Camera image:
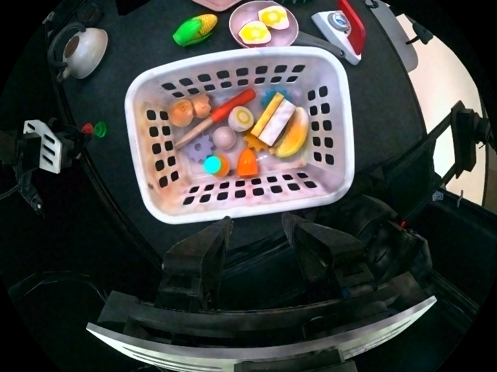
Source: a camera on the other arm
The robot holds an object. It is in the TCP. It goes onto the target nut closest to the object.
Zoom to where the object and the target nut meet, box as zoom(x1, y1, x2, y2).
zoom(30, 70, 130, 170)
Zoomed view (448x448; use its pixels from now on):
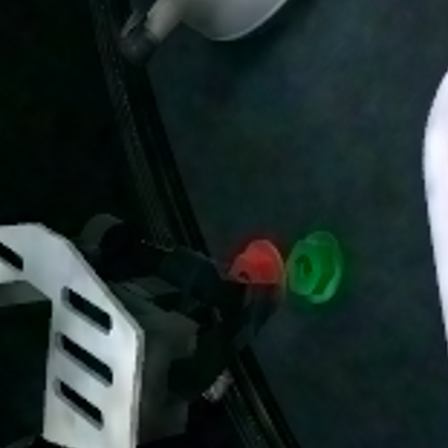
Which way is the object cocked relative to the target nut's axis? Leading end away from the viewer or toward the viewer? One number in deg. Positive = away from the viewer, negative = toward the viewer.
-5
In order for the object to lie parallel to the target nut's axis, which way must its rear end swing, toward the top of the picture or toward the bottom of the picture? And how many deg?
Up, 12°
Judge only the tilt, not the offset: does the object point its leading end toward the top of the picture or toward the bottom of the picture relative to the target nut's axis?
Up
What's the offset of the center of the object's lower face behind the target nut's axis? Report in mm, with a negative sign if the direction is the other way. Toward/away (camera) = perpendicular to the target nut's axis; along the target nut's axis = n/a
-1.4
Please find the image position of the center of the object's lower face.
(265, 277)
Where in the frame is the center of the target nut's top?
(302, 268)
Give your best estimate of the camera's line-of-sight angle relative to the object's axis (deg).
54°
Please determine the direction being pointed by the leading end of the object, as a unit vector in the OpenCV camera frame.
[0.08, -0.46, 0.88]
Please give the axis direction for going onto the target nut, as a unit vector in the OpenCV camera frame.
[-0.03, -0.29, 0.96]
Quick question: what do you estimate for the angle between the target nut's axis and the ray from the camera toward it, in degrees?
45°
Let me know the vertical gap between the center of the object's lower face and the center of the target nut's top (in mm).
26.5 mm
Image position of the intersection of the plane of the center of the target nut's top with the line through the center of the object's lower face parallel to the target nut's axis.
(304, 274)
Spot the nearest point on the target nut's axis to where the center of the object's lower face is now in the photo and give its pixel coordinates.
(263, 271)
